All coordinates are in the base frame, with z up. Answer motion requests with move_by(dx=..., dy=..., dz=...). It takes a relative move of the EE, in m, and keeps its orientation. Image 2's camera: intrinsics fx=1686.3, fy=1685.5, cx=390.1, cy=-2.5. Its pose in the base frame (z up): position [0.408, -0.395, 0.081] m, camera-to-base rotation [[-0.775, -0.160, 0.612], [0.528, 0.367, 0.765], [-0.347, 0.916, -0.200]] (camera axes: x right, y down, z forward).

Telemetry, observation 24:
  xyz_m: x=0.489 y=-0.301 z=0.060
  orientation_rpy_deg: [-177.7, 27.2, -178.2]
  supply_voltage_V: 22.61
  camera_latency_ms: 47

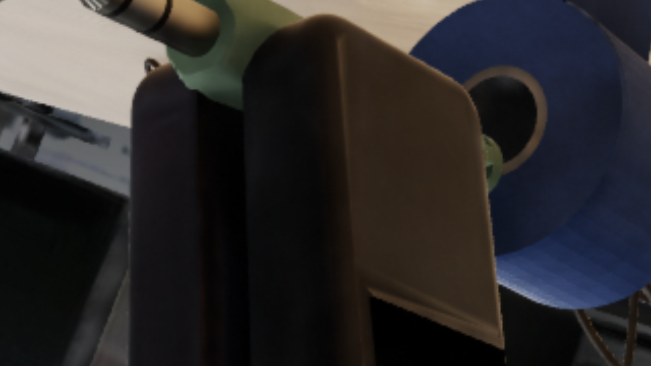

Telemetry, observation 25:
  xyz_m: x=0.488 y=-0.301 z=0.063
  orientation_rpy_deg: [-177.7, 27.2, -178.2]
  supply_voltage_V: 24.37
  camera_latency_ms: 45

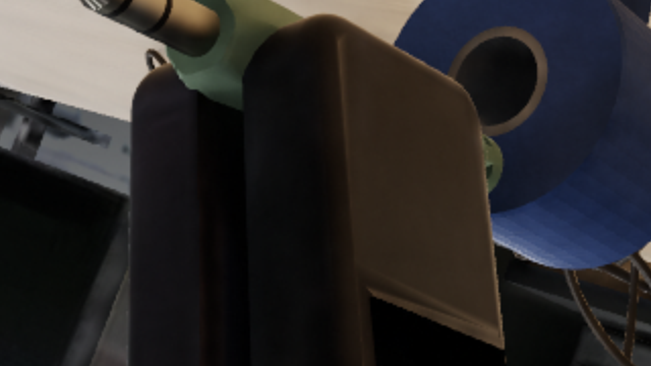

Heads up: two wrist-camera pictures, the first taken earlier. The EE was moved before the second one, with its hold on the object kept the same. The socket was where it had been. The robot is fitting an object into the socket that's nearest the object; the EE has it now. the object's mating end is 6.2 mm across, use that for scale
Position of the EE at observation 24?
x=0.489 y=-0.301 z=0.060
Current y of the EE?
-0.301
